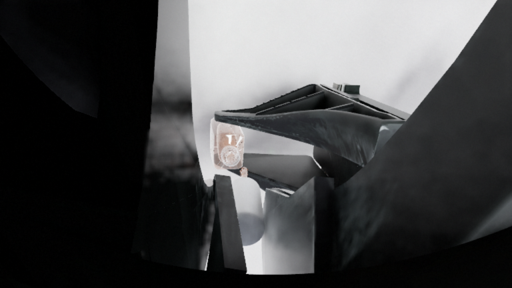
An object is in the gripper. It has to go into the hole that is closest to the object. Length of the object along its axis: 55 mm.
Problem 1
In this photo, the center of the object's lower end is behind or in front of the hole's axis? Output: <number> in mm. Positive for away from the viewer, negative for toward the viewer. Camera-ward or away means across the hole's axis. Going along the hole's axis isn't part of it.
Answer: -1.2

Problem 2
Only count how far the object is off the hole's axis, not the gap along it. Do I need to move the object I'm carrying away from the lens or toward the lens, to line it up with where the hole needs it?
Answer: I need to move it away from the lens.

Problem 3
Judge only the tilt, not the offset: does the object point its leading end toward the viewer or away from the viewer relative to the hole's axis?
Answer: away

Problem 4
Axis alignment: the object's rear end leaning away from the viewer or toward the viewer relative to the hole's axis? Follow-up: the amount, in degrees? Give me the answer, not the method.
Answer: toward, 4.4°

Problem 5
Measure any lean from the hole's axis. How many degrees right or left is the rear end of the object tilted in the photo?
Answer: 8.3° left.

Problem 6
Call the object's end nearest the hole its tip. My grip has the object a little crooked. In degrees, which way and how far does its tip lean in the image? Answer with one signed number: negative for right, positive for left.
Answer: -8.3°

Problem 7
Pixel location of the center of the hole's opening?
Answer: (231, 159)

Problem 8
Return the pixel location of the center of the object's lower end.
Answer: (243, 169)

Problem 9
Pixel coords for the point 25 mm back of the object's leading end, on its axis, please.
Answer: (244, 192)

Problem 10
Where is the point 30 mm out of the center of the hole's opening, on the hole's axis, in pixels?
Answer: (238, 182)

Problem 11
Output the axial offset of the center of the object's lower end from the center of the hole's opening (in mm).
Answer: 21.3 mm

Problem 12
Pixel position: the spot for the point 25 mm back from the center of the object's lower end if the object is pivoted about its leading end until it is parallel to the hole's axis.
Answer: (252, 193)

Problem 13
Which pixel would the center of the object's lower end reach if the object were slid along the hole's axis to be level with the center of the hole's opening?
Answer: (238, 154)

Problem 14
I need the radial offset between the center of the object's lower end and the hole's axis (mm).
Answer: 4.8 mm
